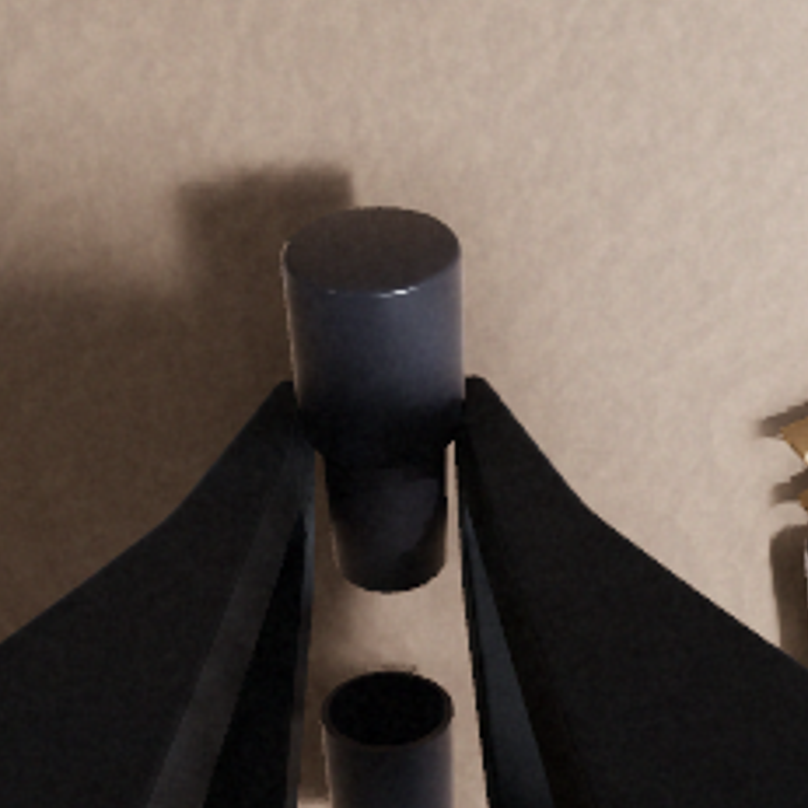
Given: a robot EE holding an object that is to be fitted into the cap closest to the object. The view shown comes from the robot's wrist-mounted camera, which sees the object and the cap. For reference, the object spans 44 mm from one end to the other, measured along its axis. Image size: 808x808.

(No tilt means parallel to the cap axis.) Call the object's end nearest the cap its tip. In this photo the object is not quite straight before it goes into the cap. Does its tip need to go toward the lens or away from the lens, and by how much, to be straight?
Toward the lens, 14°

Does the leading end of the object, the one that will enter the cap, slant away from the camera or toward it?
away

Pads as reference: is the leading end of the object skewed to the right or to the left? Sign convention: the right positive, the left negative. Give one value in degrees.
+1

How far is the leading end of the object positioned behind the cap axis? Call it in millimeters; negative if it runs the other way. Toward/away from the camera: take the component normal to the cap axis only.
-1.2
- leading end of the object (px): [390, 552]
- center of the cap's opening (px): [386, 708]
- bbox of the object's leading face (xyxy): [333, 514, 448, 593]
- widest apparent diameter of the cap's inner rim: 118 px
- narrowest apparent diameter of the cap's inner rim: 72 px
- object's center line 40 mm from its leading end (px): [373, 276]
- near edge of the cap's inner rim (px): [388, 746]
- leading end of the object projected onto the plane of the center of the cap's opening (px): [398, 713]
